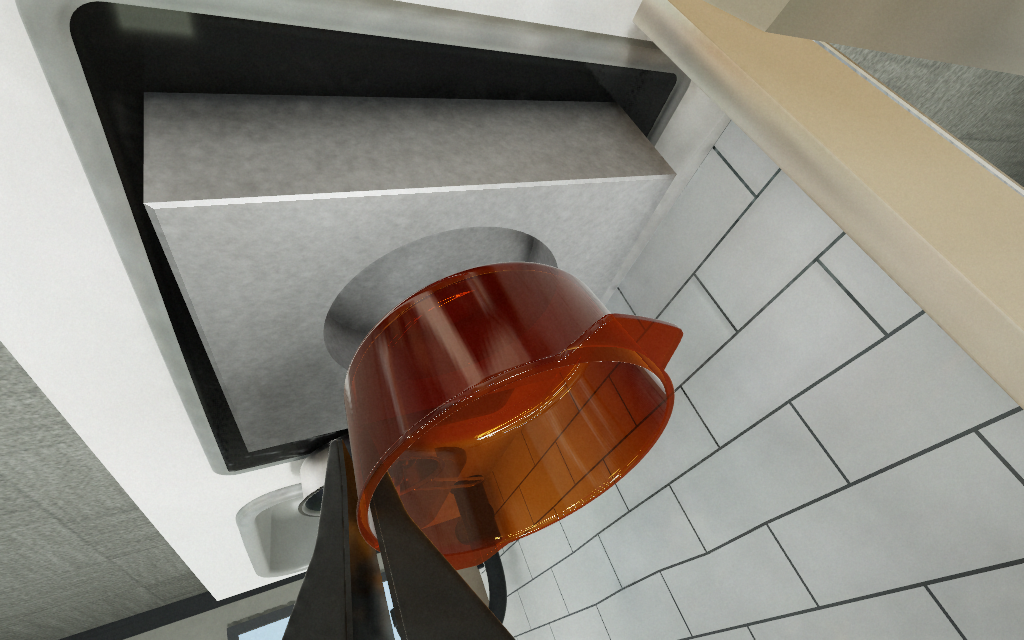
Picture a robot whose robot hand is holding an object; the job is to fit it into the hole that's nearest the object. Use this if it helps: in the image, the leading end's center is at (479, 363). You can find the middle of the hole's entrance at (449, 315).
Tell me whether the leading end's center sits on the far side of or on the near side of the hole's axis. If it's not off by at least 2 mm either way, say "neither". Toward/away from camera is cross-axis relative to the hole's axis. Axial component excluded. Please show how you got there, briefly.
Leading end at (479, 363), hole at (449, 315)
Gap along the axis ≈ 29.0 mm
Pushed straight in, it lands at (450, 291)
Its miss has a component of 21.7 px to the near side
Scale that way ≈ 1.64 px/mm
Offset = 21.7 / 1.64 = 13.2 mm
Answer: near side
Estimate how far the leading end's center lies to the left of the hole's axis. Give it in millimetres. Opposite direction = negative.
-3.3
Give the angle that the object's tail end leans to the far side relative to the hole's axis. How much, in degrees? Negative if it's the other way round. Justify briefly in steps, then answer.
If it were straight, the object would be seen about 63° from end-on
It's seen about 53° from end-on
Its tail end leans 63 - 53 = 10° to the near side, so its leading end points to the far side
Answer: -10
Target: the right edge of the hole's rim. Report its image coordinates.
(558, 273)
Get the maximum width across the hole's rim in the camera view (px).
245 px
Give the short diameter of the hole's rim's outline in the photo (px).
136 px
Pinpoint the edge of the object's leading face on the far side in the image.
(503, 424)
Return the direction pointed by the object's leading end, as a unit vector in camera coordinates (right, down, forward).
[-0.38, -0.66, 0.65]
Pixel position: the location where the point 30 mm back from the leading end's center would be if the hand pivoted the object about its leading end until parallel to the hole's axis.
(515, 454)
